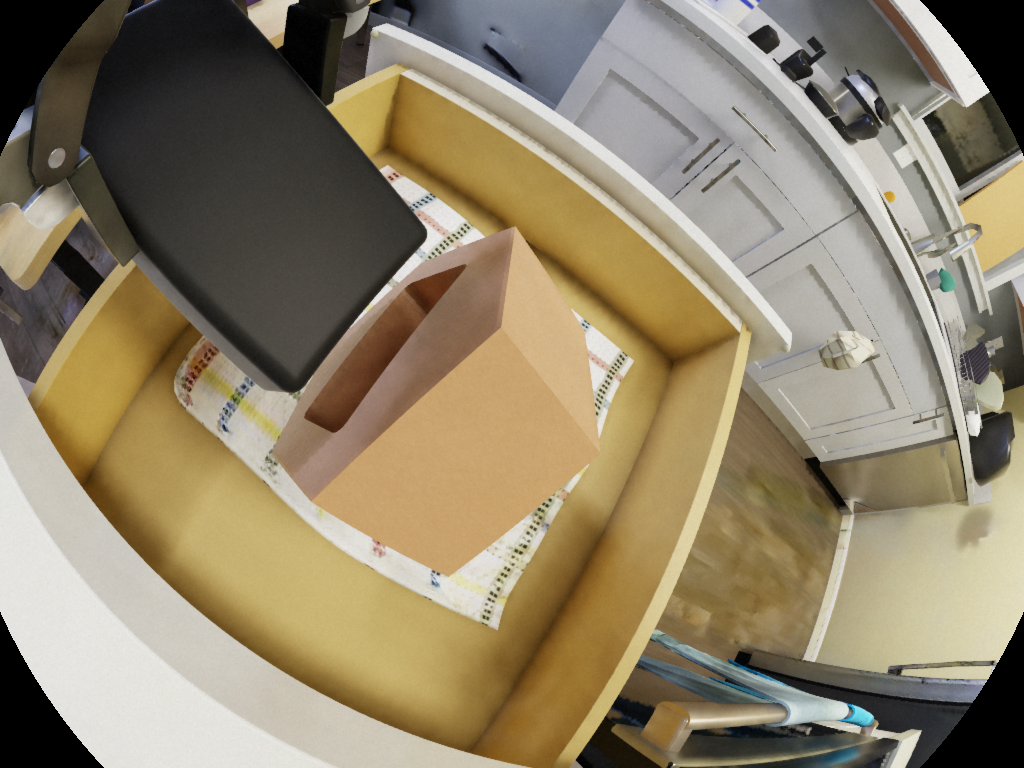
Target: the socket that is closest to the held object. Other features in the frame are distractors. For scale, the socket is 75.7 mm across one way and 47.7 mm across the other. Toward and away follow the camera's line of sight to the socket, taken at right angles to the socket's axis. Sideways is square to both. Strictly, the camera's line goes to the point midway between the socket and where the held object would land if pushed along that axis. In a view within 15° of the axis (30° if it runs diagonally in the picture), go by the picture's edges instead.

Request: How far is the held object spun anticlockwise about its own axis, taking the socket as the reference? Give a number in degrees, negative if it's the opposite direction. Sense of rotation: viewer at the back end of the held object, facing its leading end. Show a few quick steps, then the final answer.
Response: Across its leading end, its midline runs from [283, 394] to [401, 252]
Matched to the socket, that would run from [282, 394] to [404, 250]
So it's rolled about 3° anticlockwise
=> 3
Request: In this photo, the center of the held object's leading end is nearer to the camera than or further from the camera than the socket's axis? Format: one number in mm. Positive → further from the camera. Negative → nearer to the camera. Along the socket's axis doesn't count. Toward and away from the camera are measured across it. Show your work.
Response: Leading end at [345, 315], socket at [378, 341]
Gap along the axis ≈ 15.9 mm
Pushed straight in, it lands at [374, 344]
Its miss has a component of 1.1 px further from the camera
Scale that way ≈ 0.71 px/mm
Offset = 1.1 / 0.71 = 1.5 mm
=> 1.5
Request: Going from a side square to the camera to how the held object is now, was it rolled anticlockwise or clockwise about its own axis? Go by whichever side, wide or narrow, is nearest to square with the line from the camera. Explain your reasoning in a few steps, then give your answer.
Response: Across its leading end, its midline runs from [283, 394] to [401, 252]
Square to the camera, that would run from [279, 388] to [415, 246]
So it's rolled about 21° anticlockwise
=> anticlockwise
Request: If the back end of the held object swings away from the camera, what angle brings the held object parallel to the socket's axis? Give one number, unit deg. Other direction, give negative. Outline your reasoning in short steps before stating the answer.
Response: If it were straight, the held object would be seen about 81° from end-on
It's seen about 80° from end-on
Its back end leans 81 - 80 = 1° nearer to the camera, so its leading end points further from the camera
=> 1
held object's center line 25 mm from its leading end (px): [298, 266]
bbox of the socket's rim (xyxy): [301, 261, 471, 435]
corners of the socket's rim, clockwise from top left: [407, 284], [471, 261], [337, 435], [301, 417]
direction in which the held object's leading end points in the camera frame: [0.54, 0.62, 0.57]
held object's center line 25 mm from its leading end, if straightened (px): [298, 266]
